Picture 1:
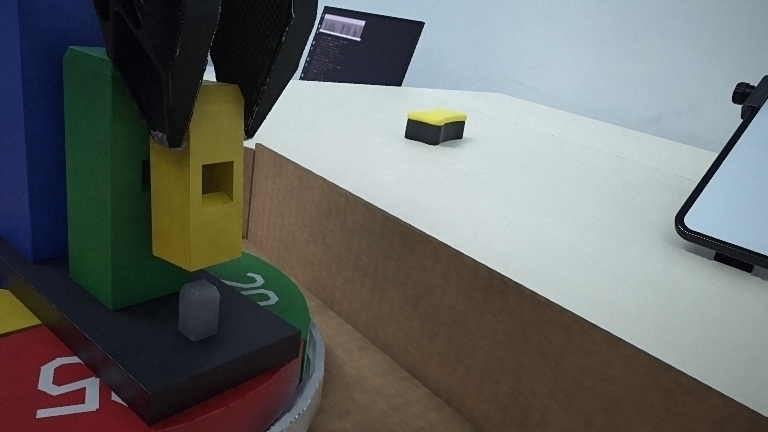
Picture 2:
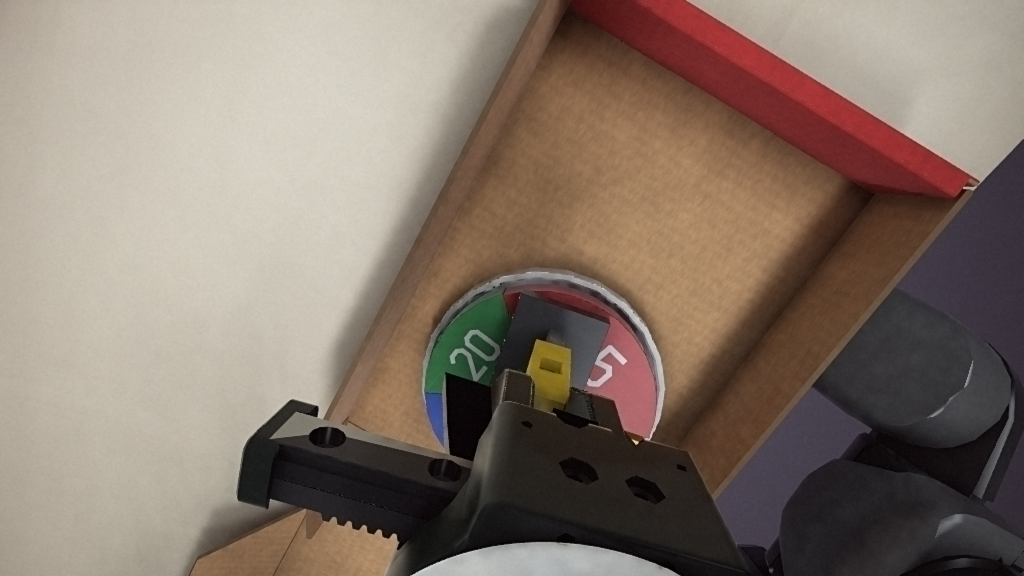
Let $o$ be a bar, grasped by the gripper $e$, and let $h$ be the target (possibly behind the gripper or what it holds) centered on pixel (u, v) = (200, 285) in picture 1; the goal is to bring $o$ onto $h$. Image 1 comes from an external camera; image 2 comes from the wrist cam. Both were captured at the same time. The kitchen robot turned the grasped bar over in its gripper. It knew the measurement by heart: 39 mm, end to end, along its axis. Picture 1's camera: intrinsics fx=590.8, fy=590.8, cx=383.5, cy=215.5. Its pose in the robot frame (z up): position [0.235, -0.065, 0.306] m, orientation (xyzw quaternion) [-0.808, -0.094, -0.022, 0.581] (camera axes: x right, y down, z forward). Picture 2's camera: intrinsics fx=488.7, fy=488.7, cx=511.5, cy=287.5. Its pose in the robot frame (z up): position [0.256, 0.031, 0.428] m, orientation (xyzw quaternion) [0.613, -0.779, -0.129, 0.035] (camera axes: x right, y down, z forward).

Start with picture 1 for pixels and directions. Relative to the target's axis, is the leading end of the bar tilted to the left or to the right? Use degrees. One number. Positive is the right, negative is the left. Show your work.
Leading end at (197, 256)
30 mm back along its center line: (197, 124)
If it were straight, that would be at (203, 126)
The difference has a component of 6.7 px to the left
At about 4.96 px/mm, that's 6.7 / 4.96 = 1.4 mm
Its back end leans asin(1.4 / 30) = 3° that way, so its leading end points to the right
Answer: 3
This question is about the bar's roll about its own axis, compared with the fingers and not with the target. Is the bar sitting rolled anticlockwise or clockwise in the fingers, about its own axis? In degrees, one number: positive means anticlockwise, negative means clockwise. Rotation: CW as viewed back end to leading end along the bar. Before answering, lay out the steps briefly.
Across its leading end, its midline runs from (170, 263) to (222, 249)
Square in the fingers, that would run from (170, 263) to (222, 249)
So it's rolled about 0°
Answer: 0
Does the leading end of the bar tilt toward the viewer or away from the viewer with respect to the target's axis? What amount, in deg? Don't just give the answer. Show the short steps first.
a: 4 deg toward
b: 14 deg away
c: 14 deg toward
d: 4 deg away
Leading end at (197, 256)
30 mm back along its center line: (197, 124)
If it were straight, that would be at (203, 126)
The difference has a component of 1.9 px away from the viewer
At about 1.01 px/mm, that's 1.9 / 1.01 = 1.9 mm
Its back end leans asin(1.9 / 30) = 4° that way, so its leading end points toward the viewer
Answer: a
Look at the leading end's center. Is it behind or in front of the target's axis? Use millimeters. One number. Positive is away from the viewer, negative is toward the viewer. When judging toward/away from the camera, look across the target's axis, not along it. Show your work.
Picture 1: leading end at (197, 256), target at (200, 285)
Picture 2: leading end at (548, 359), target at (554, 348)
Let g be the gap along the axis, d the offset away from picture 1's camera, and s the offset to the right in picture 1
s ≈ -0.8 mm
In picture 1 it looks 6.5 mm out along the axis: 0.89 g + 0.45 d = 6.5
In picture 2 it looks -1.9 mm across the axis (right is positive): -0.78 d - 0.63 s = -1.9
Solving: g = 5.7 mm, d = 3.1 mm
Answer: 3.1
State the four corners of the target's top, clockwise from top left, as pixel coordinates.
(181, 283), (203, 277), (218, 286), (196, 293)
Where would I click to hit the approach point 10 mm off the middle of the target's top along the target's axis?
(202, 244)
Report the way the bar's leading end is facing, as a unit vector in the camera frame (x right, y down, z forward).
[-0.08, 0.96, 0.28]
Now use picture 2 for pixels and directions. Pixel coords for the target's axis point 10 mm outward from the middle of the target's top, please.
(553, 357)
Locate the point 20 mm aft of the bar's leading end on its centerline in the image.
(545, 384)
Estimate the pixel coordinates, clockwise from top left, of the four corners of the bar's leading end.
(536, 338), (571, 348), (560, 379), (527, 369)
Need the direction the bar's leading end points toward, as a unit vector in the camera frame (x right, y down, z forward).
[0.13, -0.31, 0.94]
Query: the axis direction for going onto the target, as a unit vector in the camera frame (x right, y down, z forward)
[0.10, -0.24, 0.96]
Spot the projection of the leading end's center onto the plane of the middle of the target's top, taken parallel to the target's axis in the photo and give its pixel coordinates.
(549, 353)
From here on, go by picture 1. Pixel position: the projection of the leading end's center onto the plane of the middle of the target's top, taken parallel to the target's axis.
(196, 278)
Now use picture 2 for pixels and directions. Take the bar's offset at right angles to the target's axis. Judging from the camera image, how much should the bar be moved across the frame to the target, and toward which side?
1.9 mm toward the right
